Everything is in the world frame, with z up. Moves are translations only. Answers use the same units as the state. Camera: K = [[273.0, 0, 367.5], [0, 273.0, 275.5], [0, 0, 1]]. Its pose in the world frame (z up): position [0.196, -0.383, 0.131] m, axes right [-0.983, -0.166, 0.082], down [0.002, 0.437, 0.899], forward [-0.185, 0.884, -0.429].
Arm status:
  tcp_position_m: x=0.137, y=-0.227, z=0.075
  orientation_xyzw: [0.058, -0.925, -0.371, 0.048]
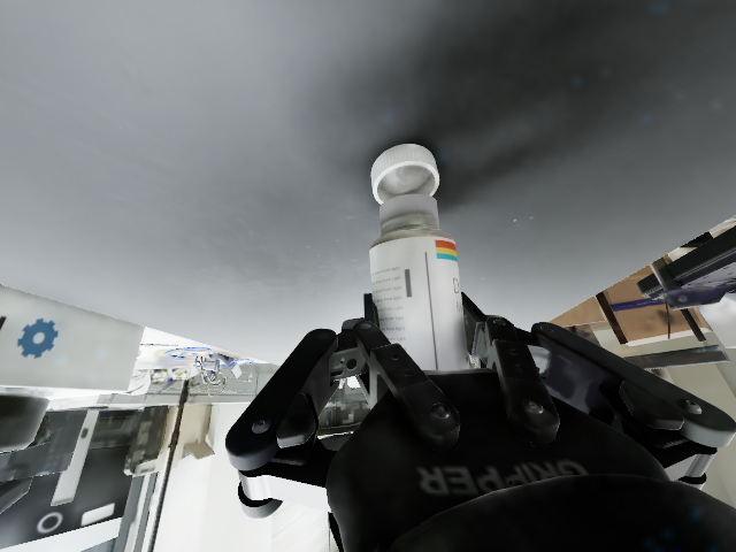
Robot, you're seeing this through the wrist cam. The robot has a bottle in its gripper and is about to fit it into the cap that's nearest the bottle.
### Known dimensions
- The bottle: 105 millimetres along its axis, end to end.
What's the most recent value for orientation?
[0.058, -0.925, -0.371, 0.048]
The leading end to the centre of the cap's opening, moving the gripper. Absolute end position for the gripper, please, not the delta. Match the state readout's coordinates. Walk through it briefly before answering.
Now at x=0.137, y=-0.227, z=0.075
Move by x=0.002, y=-0.008, z=-0.008
x: 0.137 + 0.002 = 0.139
y: -0.227 - 0.008 = -0.235
z: 0.075 - 0.008 = 0.067
Answer: x=0.139, y=-0.235, z=0.067
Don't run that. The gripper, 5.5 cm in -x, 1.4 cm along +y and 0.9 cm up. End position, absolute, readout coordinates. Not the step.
x=0.082, y=-0.213, z=0.084
